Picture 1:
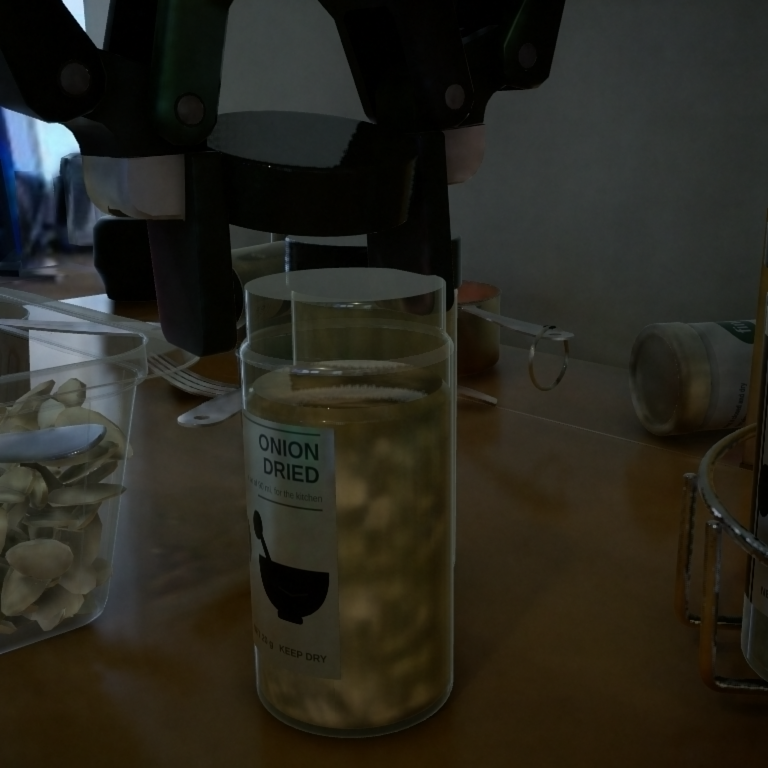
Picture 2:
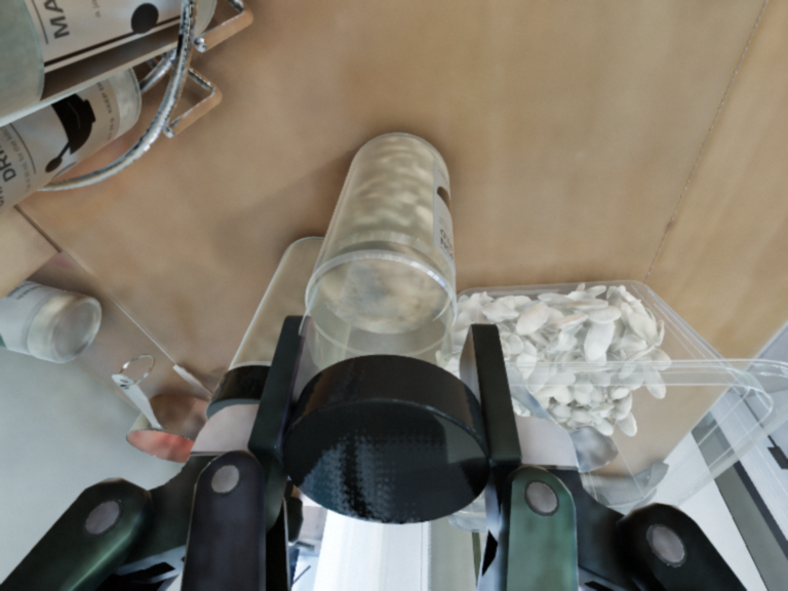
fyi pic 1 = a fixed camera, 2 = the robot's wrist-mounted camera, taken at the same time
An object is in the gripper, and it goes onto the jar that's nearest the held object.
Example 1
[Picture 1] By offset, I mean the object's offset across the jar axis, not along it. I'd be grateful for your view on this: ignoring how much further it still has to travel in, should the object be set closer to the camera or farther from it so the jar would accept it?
closer
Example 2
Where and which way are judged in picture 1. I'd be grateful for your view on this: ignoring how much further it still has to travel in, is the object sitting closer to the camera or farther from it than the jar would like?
farther
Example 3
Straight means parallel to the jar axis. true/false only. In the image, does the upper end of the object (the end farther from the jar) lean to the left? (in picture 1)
false
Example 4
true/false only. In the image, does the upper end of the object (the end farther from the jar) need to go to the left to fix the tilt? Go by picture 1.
true
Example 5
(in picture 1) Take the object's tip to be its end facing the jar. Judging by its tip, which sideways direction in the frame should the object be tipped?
Right
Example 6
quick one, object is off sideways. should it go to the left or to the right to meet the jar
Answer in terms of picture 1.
to the right
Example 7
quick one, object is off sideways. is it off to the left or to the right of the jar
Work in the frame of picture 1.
to the left
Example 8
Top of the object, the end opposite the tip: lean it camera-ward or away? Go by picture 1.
Away
